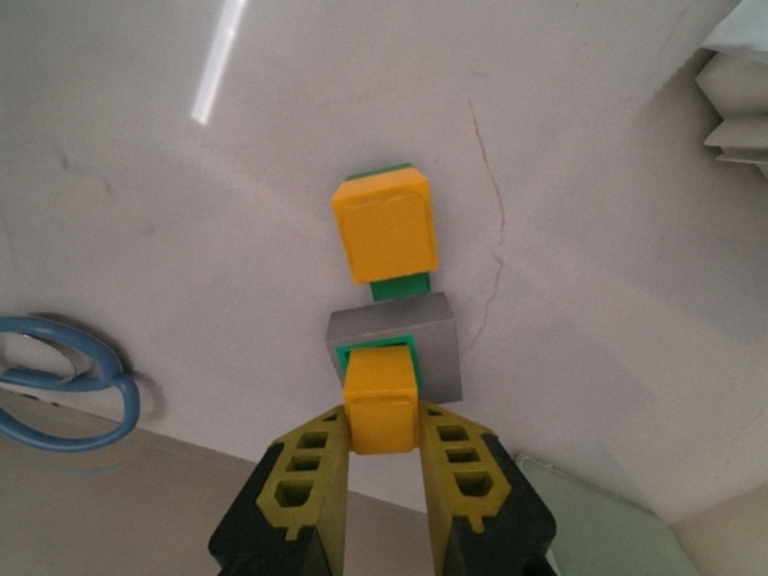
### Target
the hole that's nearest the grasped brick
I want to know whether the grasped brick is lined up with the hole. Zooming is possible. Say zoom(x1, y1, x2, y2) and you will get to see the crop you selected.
zoom(240, 260, 450, 470)
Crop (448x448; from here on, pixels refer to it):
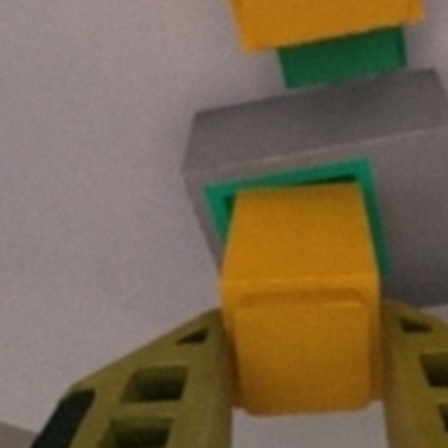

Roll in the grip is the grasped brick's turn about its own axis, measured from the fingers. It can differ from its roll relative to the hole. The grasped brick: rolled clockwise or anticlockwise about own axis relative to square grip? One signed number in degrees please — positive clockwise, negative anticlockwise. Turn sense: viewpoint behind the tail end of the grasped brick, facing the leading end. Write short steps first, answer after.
Across its leading end, its midline runs from (243, 242) to (361, 235)
Square in the fingers, that would run from (243, 241) to (361, 236)
So it's rolled about 1° anticlockwise
Answer: -1

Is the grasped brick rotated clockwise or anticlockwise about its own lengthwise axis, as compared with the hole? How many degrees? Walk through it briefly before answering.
Across its leading end, its midline runs from (243, 242) to (361, 235)
Matched to the hole, that would run from (244, 249) to (360, 227)
So it's rolled about 8° clockwise
Answer: Clockwise, 8°

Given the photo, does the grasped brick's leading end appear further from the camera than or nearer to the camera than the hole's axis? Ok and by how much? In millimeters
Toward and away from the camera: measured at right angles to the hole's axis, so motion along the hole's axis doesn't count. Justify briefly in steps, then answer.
Leading end at (302, 238), hole at (301, 233)
Gap along the axis ≈ 3.7 mm
Pushed straight in, it lands at (301, 228)
Its miss has a component of 5.1 px nearer to the camera
Scale that way ≈ 2.68 px/mm
Offset = 5.1 / 2.68 = 1.9 mm
Answer: Nearer, 1.9 mm

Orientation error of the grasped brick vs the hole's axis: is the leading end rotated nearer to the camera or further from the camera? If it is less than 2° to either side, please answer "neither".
Further

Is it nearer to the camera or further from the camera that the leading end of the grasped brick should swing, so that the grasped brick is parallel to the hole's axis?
Nearer

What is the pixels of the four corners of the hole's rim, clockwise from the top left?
(221, 196), (354, 173), (374, 267), (253, 287)

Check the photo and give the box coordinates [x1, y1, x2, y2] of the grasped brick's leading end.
[237, 181, 363, 292]

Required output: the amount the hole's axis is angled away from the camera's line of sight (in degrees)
45°

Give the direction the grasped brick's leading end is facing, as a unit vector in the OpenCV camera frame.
[-0.01, -0.28, 0.96]

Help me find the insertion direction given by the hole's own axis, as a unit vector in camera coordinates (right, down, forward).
[-0.03, -0.48, 0.88]

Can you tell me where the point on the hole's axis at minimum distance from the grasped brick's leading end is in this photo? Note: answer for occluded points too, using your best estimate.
(301, 243)

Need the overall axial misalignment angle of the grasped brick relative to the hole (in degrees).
12°
